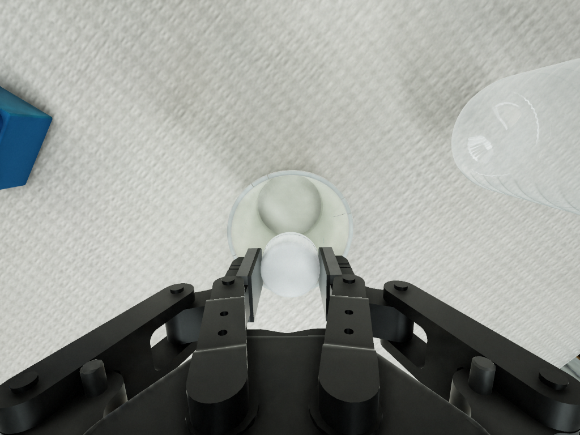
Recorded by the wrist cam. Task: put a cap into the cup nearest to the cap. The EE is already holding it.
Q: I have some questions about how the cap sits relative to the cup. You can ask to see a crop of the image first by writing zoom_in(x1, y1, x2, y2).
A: zoom_in(190, 100, 450, 360)
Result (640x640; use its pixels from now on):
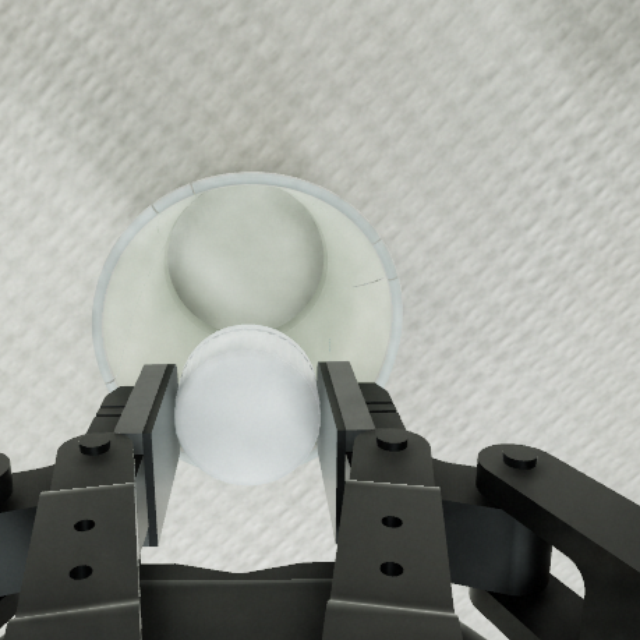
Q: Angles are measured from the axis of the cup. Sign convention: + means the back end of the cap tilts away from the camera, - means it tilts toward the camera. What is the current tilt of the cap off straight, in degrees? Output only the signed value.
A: -2
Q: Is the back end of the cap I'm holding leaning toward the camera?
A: Yes.
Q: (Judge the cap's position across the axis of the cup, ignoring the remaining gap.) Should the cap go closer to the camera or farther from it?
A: Closer
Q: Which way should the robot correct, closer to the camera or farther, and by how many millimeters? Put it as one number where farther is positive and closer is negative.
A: -13.5 mm
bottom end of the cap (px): (248, 389)
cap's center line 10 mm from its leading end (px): (247, 406)
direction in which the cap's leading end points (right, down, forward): [0.02, -0.23, 0.97]
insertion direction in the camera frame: [-0.01, -0.27, 0.96]
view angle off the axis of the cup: 19°
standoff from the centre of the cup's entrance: 1.1 mm
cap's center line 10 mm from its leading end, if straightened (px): (248, 407)
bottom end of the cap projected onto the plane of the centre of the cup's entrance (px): (248, 387)
